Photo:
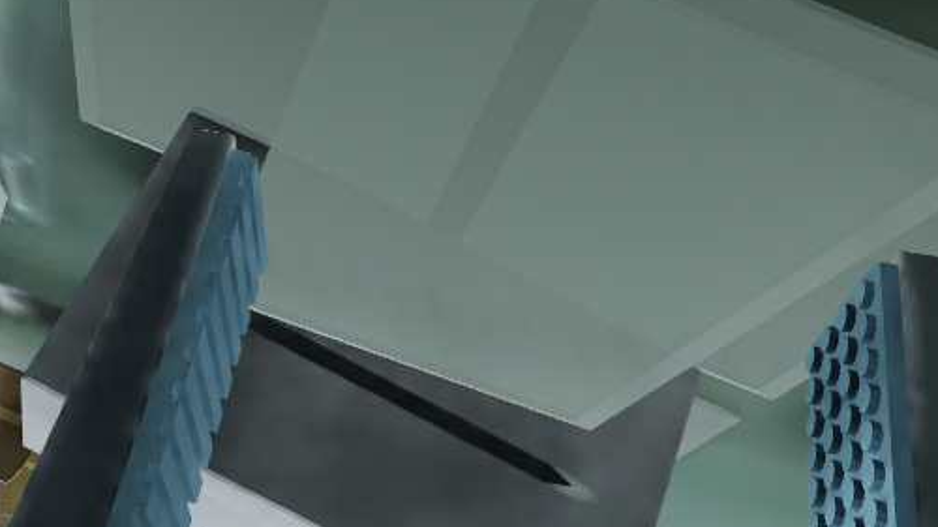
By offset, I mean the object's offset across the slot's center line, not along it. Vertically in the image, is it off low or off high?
High
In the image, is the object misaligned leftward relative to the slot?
No
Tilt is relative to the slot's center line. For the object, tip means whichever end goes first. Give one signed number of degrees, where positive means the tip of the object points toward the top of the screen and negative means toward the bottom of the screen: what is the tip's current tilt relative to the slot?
-2
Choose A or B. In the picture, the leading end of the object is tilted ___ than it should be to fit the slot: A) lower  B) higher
A
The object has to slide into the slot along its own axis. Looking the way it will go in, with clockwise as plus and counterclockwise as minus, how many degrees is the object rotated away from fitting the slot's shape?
-9°
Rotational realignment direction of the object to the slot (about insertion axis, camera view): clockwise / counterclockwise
clockwise
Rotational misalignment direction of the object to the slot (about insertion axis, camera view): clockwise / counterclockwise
counterclockwise
